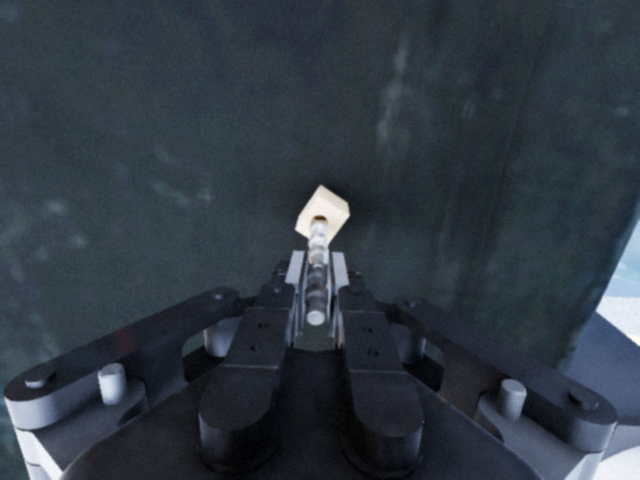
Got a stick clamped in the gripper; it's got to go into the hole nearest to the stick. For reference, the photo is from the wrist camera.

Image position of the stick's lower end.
(319, 227)
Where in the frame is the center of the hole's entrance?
(319, 224)
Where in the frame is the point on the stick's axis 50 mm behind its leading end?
(317, 276)
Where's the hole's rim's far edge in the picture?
(318, 233)
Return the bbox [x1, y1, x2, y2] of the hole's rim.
[309, 215, 329, 233]
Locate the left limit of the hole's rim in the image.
(309, 223)
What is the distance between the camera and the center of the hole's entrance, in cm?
20.4 cm
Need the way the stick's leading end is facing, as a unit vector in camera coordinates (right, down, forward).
[0.02, -0.48, 0.88]
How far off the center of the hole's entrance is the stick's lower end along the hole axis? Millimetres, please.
5 mm
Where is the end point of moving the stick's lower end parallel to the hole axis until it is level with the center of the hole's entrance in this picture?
(319, 225)
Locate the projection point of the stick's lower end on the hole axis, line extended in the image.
(319, 227)
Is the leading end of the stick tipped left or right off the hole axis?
Left
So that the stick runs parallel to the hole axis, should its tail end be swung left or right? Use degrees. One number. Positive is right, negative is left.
-2
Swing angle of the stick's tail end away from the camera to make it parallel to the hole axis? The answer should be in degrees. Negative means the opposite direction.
-6
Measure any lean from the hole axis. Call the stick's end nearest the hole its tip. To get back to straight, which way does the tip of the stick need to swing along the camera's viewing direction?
Away from the camera
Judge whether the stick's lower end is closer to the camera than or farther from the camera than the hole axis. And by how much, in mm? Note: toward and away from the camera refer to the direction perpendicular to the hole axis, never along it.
Farther, 1 mm
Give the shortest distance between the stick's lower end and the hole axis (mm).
1 mm
